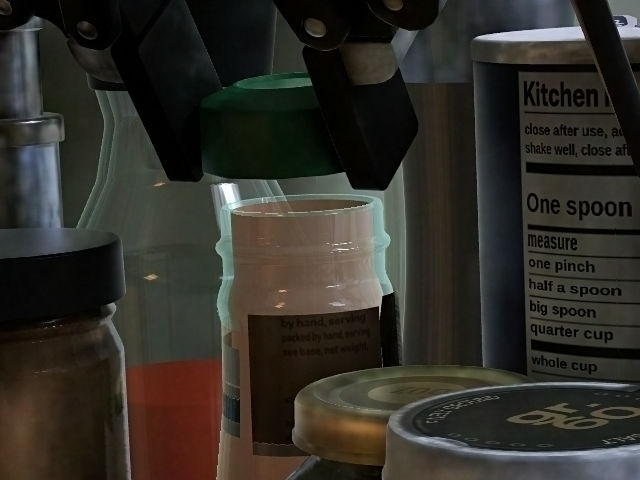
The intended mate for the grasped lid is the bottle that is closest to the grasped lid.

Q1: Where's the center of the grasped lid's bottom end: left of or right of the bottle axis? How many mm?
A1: 0.5 mm left

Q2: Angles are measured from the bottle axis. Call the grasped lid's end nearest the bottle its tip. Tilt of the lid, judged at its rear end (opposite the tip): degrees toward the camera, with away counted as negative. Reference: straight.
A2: 4°

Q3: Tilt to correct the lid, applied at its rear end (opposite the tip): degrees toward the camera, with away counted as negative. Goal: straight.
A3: -4°

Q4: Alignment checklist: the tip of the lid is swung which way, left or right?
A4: right

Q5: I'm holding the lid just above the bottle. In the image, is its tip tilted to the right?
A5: Yes

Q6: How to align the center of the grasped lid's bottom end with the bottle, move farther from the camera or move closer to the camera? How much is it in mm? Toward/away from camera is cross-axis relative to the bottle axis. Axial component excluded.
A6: 1.9 mm farther

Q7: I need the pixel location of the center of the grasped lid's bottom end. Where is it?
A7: [297, 161]

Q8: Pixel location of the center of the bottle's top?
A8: [301, 203]

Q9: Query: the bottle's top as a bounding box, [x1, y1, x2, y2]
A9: [220, 193, 382, 213]

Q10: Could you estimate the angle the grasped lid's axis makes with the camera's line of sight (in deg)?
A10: 80

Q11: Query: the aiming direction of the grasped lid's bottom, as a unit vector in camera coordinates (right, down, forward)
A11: [0.08, 0.98, 0.21]

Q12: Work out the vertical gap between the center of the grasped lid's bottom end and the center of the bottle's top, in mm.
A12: 9.1

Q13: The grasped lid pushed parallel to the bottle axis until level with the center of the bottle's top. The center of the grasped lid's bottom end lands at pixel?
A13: [298, 204]

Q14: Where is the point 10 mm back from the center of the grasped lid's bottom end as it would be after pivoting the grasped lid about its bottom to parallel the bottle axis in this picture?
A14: [295, 114]

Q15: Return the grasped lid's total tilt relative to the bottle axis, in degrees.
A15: 5
